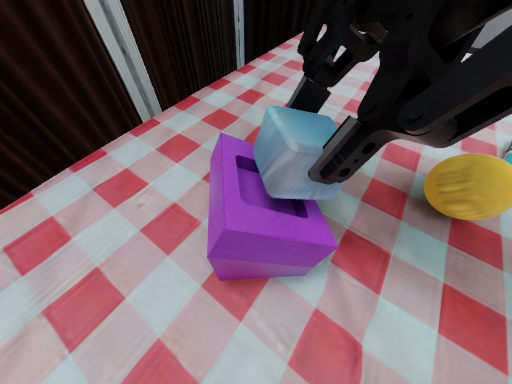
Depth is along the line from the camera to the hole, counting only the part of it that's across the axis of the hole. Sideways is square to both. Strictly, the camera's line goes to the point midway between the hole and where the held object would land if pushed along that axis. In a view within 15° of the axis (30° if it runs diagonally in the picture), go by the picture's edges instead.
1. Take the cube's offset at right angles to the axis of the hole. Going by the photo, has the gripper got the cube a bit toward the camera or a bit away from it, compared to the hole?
A bit away from the camera, 12 mm.
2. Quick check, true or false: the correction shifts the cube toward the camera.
True
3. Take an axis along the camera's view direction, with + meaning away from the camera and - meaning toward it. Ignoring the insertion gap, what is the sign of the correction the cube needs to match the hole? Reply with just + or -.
-
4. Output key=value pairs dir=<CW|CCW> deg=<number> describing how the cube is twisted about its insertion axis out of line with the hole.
dir=CCW deg=6
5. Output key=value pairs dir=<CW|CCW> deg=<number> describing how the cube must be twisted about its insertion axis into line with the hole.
dir=CW deg=6
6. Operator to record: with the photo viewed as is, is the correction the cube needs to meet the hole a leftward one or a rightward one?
Leftward
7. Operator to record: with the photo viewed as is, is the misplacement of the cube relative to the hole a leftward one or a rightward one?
Rightward
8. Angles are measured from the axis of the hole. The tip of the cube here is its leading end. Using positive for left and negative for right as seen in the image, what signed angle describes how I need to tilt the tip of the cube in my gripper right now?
7°
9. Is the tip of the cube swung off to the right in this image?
Yes.
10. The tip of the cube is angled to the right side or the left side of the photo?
It is angled to the right side.
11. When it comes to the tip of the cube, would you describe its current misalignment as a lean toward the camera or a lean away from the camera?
Away
